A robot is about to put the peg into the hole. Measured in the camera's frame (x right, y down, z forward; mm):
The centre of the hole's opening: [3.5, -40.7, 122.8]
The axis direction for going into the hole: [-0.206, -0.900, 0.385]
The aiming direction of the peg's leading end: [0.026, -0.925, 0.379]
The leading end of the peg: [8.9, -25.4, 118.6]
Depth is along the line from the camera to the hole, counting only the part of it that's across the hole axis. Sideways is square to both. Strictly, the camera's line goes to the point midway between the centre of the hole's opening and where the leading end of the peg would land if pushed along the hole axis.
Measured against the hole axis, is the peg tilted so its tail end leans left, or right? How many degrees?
13 degrees left
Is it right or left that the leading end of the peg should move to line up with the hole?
Left
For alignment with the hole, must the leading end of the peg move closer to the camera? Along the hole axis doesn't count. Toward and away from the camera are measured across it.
Yes
